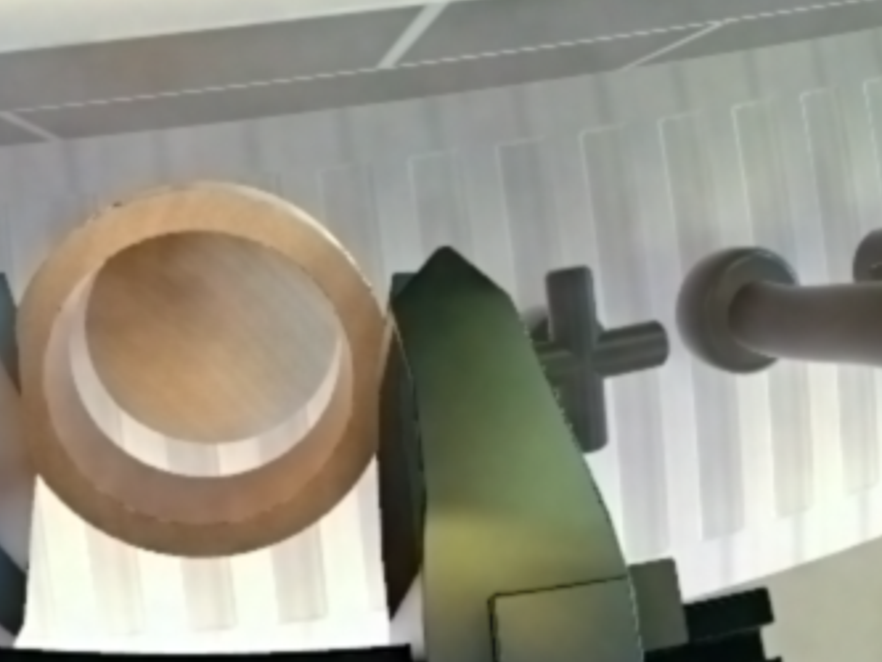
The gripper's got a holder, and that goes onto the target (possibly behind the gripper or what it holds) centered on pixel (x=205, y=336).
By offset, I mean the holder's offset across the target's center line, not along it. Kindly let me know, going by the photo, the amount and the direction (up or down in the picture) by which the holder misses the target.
Up, 1 mm
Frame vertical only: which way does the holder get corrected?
Toward the bottom
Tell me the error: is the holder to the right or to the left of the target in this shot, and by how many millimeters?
To the right, 1 millimeter
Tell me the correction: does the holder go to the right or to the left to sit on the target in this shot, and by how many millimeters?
To the left, 1 millimeter
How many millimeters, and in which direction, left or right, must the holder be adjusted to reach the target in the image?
1 mm, left
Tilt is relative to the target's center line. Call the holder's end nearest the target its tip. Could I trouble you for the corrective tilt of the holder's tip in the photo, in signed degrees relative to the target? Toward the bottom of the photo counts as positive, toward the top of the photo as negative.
+6°
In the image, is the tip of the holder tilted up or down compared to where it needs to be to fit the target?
up
